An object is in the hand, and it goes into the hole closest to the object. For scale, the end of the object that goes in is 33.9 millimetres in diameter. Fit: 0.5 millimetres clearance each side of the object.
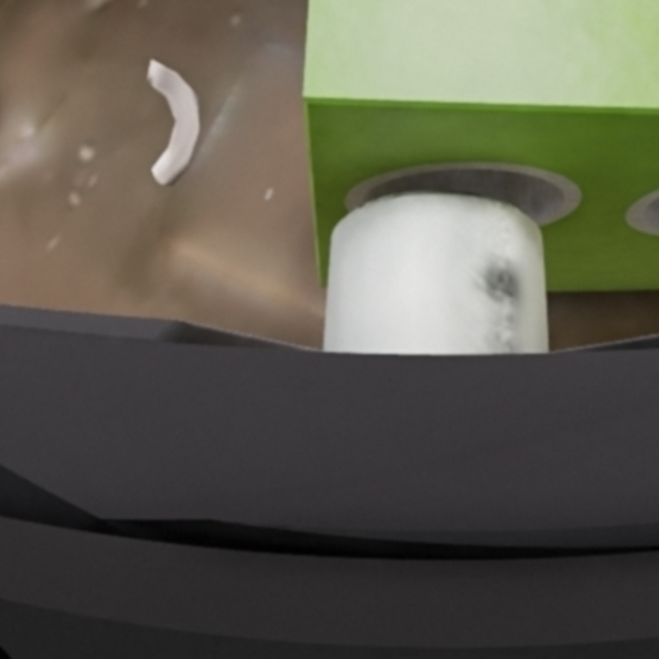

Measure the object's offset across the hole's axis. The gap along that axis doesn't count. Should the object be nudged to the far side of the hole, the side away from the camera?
Yes
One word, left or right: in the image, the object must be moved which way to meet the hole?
right
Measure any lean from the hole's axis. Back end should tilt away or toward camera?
away
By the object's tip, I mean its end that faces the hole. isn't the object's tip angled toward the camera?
no
